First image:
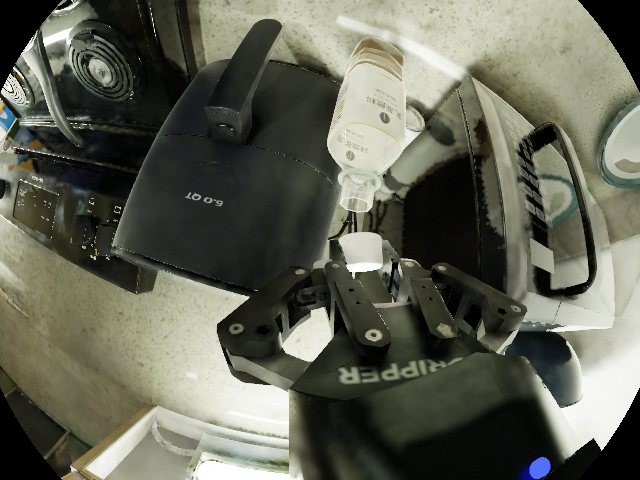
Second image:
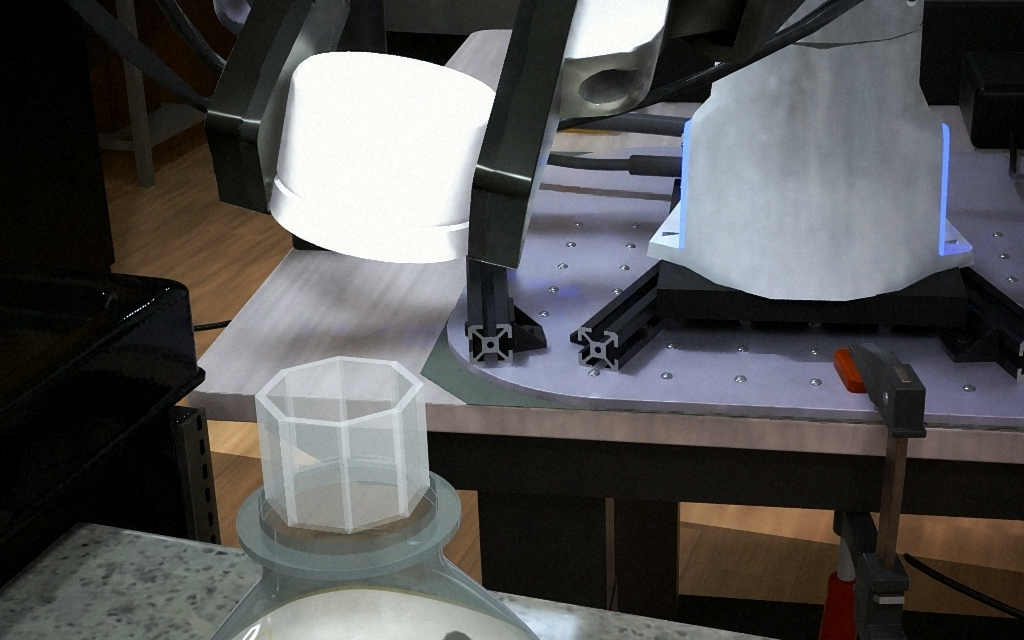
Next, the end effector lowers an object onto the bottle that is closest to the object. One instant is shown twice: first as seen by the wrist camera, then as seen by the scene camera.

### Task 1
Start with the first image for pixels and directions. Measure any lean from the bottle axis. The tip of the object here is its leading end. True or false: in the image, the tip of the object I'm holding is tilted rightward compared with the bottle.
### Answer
False
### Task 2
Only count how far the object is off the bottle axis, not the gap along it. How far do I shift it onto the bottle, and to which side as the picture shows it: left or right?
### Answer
7 mm to the left
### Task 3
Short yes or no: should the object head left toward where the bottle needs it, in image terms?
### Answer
Yes
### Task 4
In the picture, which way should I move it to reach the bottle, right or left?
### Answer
left
